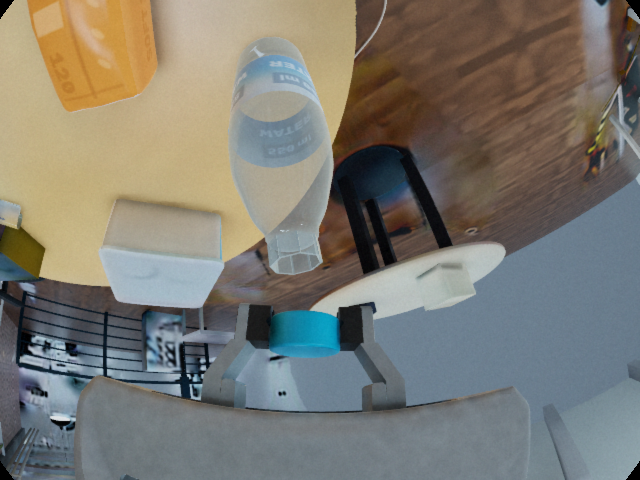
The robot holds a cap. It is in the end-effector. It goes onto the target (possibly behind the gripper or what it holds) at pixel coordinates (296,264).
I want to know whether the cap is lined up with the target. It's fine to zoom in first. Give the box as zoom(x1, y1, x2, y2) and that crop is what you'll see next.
zoom(180, 230, 350, 400)
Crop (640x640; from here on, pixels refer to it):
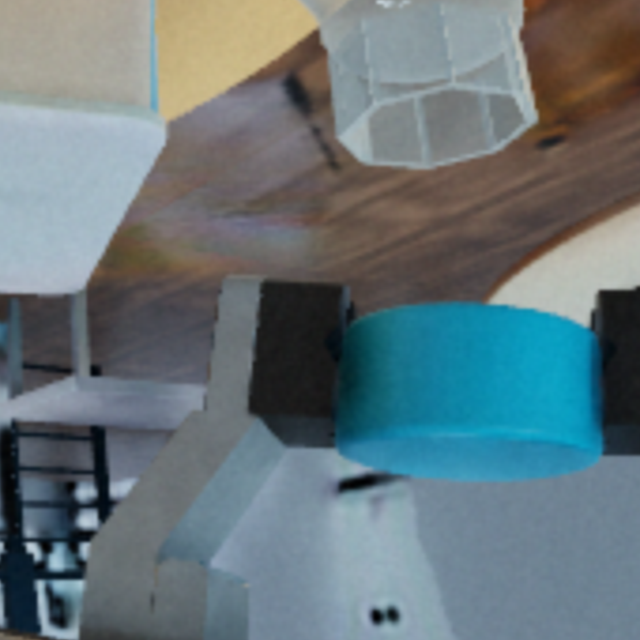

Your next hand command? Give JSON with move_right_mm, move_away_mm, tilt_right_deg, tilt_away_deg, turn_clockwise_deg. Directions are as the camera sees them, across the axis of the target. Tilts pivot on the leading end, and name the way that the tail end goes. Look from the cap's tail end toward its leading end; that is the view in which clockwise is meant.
{"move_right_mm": 0.4, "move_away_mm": -4.1, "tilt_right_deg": 11, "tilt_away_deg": 6, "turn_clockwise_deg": 0}
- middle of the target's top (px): (438, 129)
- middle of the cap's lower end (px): (471, 340)
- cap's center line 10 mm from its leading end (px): (469, 420)
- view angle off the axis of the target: 66°
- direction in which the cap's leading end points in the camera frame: [0.01, -0.83, 0.56]
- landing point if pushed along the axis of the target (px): (437, 142)
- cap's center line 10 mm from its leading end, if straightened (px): (486, 421)
